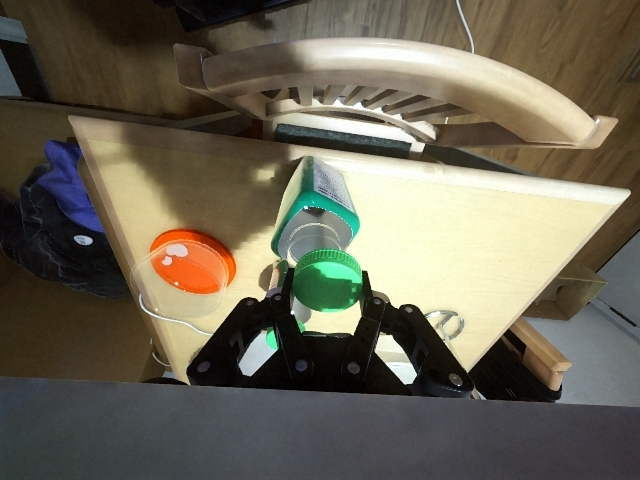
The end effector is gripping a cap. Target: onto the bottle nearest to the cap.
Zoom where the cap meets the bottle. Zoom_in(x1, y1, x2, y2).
zoom_in(240, 200, 390, 350)
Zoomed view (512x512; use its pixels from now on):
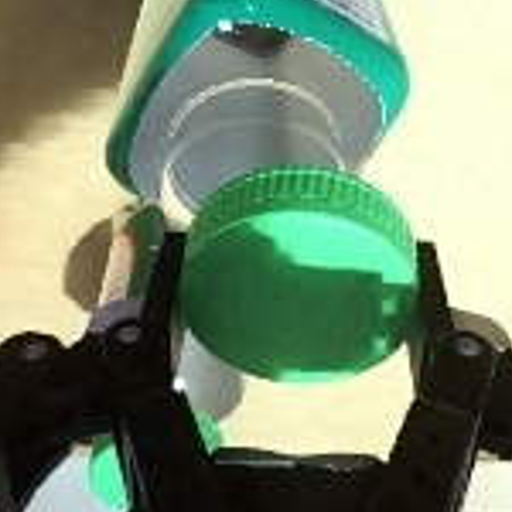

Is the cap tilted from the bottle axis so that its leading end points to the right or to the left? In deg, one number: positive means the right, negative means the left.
5

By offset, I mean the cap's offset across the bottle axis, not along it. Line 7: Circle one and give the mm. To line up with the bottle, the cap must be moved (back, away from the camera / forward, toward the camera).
Forward, toward the camera, 4 mm

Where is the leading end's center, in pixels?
(300,257)

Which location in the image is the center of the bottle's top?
(254,166)

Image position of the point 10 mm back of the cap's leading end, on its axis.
(298,285)

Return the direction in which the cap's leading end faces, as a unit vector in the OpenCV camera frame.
[0.06, -0.56, 0.83]

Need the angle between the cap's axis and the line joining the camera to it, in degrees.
43

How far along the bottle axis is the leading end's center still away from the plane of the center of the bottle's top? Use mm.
36 mm

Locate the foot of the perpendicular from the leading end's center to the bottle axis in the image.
(255,248)

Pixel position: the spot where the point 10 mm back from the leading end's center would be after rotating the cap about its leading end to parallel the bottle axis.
(302,285)

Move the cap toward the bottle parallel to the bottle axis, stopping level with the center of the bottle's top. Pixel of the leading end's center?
(293,175)
